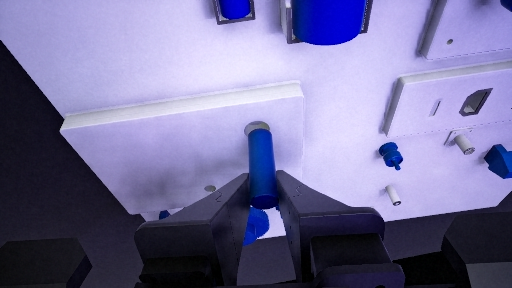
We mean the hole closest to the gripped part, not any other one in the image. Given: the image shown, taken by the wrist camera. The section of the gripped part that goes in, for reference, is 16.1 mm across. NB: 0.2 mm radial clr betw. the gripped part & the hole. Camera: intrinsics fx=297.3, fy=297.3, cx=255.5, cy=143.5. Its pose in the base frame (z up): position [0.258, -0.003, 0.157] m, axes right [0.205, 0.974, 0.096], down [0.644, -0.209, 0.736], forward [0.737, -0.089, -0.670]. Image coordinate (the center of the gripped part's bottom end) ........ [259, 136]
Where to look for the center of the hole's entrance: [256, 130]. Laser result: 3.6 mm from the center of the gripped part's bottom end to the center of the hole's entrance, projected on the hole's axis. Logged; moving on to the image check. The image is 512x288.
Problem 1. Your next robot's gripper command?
Tilt the gripped part's rear end 3.2° right, pivoting on its leading end. Shift the gripped part 1.4 mm left and 2.3 mm towards the camera. Then slide it straight in.
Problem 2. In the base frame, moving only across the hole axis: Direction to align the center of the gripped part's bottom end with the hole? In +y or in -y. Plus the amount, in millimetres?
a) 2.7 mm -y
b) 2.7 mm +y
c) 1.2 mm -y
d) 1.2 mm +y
c
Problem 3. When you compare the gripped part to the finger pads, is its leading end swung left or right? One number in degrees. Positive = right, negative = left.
-1.7
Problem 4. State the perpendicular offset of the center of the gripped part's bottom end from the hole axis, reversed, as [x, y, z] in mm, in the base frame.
[-2.4, -1.2, 0.0]
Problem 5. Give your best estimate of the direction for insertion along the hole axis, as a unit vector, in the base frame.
[0.00, 0.00, -1.00]
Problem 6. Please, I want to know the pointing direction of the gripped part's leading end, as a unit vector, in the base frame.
[0.01, 0.06, -1.00]
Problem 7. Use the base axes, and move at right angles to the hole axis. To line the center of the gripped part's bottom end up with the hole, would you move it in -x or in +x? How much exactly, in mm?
-x, 2.4 mm
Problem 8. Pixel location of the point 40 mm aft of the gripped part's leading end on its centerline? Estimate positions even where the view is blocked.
[263, 187]
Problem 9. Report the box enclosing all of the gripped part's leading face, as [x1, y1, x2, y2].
[247, 127, 272, 144]
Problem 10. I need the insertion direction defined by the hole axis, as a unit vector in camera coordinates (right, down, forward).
[-0.10, -0.74, 0.67]
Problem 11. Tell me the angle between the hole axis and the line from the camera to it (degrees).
45.4°
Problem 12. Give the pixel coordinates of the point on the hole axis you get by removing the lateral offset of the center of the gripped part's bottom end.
[257, 134]
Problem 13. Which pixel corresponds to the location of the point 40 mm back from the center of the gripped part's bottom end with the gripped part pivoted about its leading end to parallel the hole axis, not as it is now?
[267, 187]
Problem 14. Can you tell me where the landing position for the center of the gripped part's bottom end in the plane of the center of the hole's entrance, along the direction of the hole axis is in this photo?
[259, 132]
